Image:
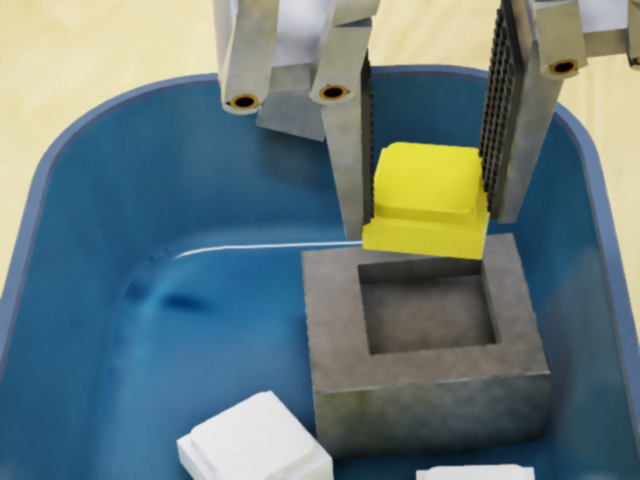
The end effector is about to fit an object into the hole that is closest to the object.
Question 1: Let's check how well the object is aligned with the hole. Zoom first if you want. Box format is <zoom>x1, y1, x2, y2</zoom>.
<zoom>300, 110, 570, 380</zoom>
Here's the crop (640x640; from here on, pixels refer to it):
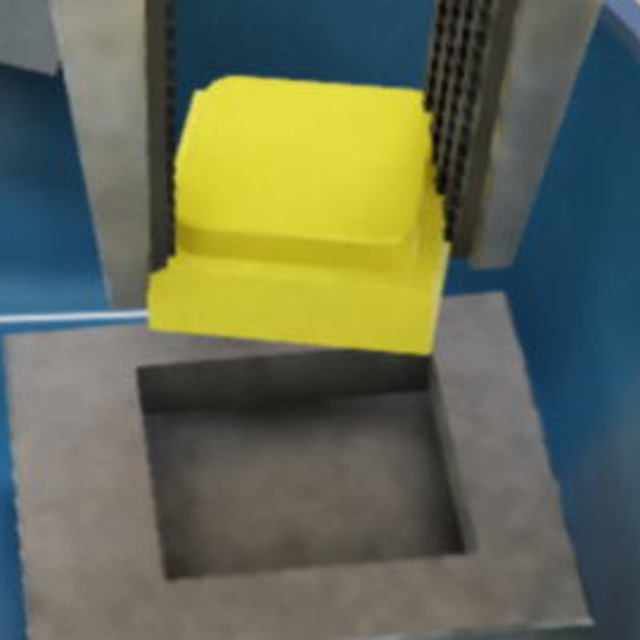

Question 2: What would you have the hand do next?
Roll the object 16° anticlockwise, as seen from its top. Then push it straight in.

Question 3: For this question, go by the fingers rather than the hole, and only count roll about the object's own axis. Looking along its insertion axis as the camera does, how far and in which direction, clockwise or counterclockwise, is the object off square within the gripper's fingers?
It's 17° clockwise off square in the fingers.

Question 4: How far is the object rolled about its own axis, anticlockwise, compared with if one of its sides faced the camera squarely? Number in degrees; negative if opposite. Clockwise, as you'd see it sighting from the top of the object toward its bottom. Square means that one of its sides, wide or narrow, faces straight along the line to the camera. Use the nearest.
-10

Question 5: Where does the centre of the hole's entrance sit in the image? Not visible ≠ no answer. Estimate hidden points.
x=301, y=456

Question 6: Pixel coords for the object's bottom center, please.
x=309, y=250

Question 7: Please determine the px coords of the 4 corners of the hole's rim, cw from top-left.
x=135, y=366, x=429, y=340, x=479, y=552, x=164, y=580

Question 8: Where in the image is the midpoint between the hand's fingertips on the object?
x=298, y=193

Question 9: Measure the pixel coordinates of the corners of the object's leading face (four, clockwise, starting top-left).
x=198, y=152, x=464, y=173, x=429, y=356, x=148, y=330

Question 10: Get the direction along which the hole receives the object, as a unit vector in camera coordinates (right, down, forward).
[0.05, 0.75, 0.66]

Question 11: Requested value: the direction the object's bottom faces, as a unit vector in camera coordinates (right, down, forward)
[0.07, 0.74, 0.67]

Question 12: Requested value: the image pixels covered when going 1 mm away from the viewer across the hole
5.9

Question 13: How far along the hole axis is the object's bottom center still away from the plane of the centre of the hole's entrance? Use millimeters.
31.2 mm

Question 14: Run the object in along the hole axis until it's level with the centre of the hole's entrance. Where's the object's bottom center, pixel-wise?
x=309, y=448
